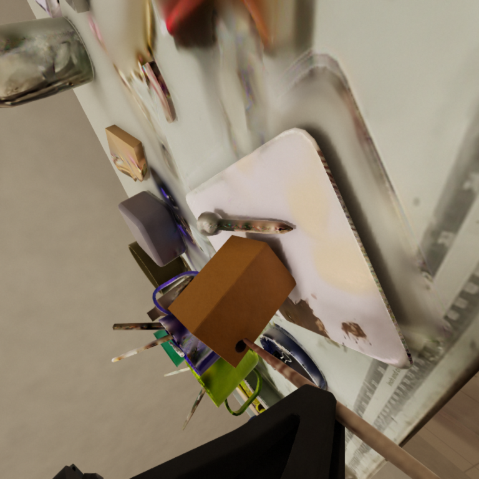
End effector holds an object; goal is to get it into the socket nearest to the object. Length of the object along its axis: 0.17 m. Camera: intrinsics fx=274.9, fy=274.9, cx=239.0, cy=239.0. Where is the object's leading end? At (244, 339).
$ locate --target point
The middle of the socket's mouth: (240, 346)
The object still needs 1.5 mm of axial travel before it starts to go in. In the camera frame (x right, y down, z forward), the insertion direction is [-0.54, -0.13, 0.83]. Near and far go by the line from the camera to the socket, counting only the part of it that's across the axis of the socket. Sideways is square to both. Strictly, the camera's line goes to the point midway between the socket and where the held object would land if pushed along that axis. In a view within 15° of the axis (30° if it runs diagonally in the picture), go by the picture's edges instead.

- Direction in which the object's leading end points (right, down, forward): [-0.41, 0.00, 0.91]
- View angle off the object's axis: 32°
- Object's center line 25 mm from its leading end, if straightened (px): (268, 358)
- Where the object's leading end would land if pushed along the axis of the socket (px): (243, 338)
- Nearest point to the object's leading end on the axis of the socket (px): (242, 347)

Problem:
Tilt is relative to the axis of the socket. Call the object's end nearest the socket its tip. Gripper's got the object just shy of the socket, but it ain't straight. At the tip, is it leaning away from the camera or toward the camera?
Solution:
Away

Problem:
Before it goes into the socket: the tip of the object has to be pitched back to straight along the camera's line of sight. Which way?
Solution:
Toward the lens

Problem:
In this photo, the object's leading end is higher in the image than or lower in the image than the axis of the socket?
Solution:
Higher

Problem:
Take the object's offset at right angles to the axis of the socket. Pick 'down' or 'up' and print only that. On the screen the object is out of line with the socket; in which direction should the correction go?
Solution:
down
